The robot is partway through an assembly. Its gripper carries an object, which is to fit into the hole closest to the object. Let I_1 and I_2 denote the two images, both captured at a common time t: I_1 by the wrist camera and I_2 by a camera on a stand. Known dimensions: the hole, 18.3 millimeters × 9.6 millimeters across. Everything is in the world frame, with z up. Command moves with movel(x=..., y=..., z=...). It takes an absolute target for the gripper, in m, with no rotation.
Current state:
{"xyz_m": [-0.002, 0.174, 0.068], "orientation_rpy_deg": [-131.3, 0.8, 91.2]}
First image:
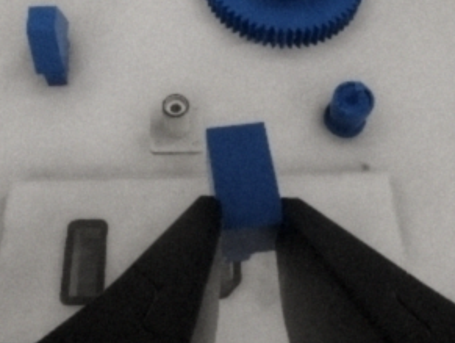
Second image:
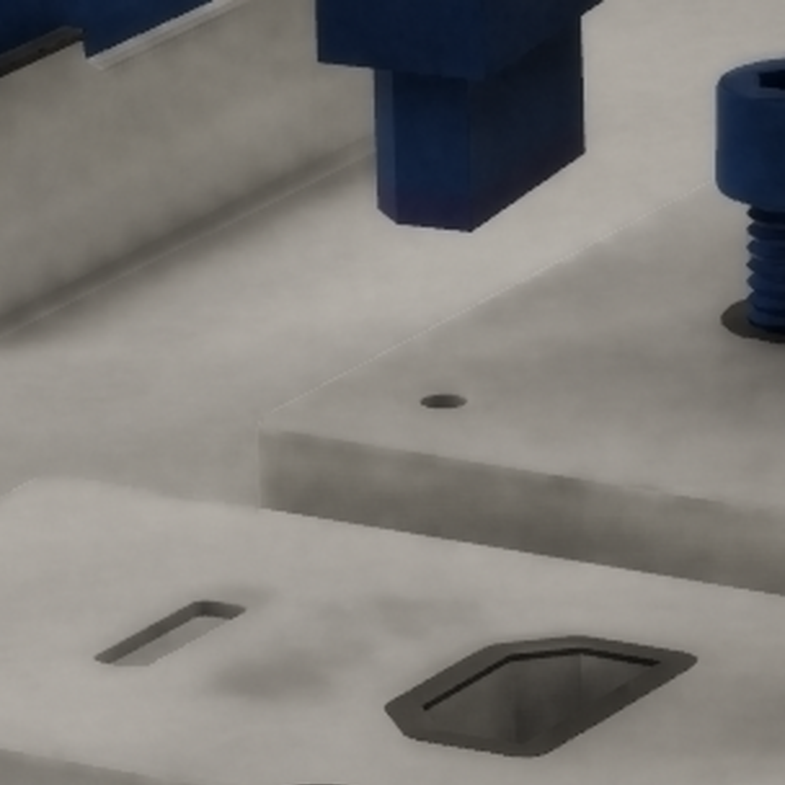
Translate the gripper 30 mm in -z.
movel(x=-0.002, y=0.174, z=0.038)
